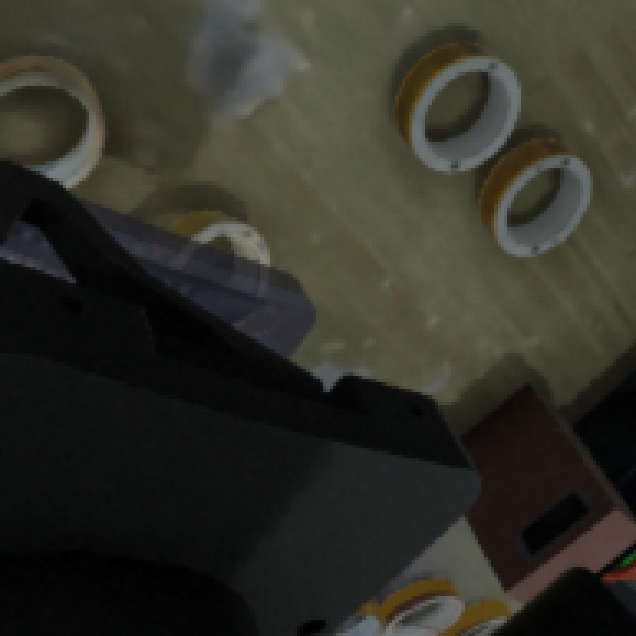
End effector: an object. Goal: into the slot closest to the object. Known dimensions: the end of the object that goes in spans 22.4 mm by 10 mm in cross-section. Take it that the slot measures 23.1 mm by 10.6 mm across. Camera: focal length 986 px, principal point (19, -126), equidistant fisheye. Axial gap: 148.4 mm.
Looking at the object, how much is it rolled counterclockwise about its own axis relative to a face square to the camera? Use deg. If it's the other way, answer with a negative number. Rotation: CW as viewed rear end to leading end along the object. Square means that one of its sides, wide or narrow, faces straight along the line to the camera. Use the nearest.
-30

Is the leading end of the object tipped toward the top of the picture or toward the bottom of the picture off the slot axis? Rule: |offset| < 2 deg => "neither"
up

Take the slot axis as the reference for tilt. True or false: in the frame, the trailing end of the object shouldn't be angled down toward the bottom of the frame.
True

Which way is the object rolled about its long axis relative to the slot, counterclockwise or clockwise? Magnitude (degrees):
1 deg counterclockwise

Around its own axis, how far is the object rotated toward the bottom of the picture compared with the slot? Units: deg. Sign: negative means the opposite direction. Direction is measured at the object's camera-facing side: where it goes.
-1

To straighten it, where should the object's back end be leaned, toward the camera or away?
It should be leaned toward the camera.

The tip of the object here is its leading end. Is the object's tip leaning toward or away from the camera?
It's leaning toward the camera.

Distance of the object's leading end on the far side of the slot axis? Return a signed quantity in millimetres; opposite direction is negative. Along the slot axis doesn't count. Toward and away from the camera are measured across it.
-0.3

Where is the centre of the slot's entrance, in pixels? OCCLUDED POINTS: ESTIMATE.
(553, 523)

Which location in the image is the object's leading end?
(296, 328)

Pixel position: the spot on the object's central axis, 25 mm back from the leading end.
(209, 301)

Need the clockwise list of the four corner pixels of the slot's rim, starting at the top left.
(518, 533), (574, 489), (589, 511), (531, 556)

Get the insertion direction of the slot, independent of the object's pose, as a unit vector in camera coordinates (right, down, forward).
[0.71, 0.68, 0.19]

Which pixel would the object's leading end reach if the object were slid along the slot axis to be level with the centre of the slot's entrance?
(554, 523)

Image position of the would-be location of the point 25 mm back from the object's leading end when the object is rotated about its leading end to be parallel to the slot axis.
(229, 274)
